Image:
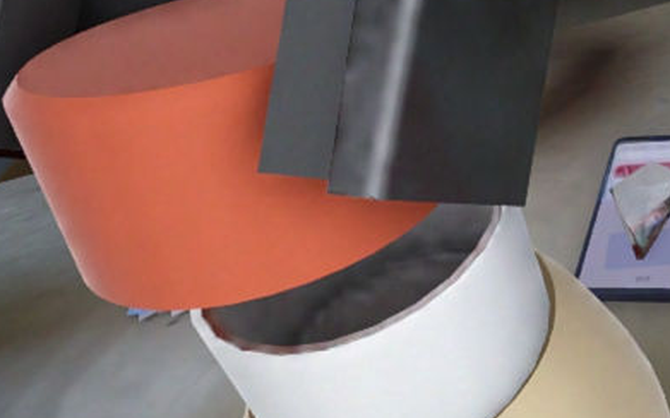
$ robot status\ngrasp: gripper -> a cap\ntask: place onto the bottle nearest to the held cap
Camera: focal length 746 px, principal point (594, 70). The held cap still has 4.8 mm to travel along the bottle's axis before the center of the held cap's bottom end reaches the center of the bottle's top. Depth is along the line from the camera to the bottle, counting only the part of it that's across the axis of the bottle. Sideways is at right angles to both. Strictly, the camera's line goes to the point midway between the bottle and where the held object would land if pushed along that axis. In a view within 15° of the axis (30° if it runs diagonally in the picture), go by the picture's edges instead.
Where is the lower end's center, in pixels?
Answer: (285, 190)
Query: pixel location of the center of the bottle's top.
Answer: (356, 227)
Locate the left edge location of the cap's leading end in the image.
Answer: (80, 261)
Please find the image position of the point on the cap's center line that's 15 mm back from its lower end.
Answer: (246, 66)
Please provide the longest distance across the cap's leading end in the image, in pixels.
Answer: 400
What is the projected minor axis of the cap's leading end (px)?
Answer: 157
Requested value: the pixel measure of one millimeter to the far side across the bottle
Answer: 5.0
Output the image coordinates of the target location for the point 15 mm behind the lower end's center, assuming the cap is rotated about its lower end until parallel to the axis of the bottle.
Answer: (227, 77)
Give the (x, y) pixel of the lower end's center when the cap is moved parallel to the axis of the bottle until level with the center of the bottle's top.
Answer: (302, 222)
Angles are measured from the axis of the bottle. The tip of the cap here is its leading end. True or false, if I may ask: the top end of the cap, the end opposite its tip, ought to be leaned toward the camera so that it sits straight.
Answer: True
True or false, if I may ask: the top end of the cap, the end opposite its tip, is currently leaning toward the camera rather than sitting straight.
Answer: False
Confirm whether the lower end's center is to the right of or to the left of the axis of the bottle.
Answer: Left
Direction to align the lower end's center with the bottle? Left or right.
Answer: Right
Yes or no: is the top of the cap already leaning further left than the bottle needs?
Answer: no
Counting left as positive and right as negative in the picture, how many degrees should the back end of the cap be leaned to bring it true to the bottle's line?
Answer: 8°
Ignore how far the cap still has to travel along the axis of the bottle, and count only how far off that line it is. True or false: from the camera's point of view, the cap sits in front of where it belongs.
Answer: False
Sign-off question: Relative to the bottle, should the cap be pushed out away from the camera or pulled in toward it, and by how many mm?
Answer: In toward the camera, 6 mm
